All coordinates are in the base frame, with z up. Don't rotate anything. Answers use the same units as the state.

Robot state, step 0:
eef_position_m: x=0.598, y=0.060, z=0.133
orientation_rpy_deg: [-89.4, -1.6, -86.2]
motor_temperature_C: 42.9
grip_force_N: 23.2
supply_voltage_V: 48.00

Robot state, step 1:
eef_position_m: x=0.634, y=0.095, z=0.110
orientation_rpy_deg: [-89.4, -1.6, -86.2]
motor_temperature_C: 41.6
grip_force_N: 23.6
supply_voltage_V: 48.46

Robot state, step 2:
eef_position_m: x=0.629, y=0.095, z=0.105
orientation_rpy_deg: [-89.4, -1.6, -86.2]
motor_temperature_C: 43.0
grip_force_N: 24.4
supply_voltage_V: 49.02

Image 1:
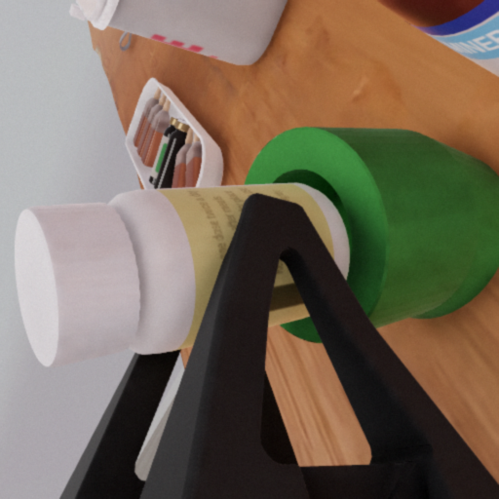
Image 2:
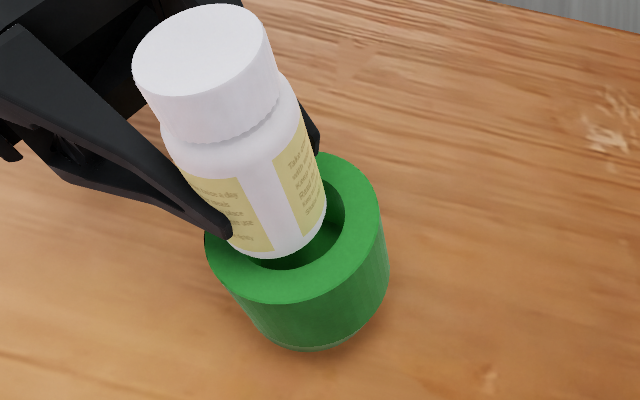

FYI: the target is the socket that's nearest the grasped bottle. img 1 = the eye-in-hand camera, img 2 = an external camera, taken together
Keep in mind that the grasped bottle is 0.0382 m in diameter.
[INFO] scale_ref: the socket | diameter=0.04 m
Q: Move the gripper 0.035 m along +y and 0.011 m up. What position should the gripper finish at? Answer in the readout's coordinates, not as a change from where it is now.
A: x=0.629, y=0.130, z=0.116
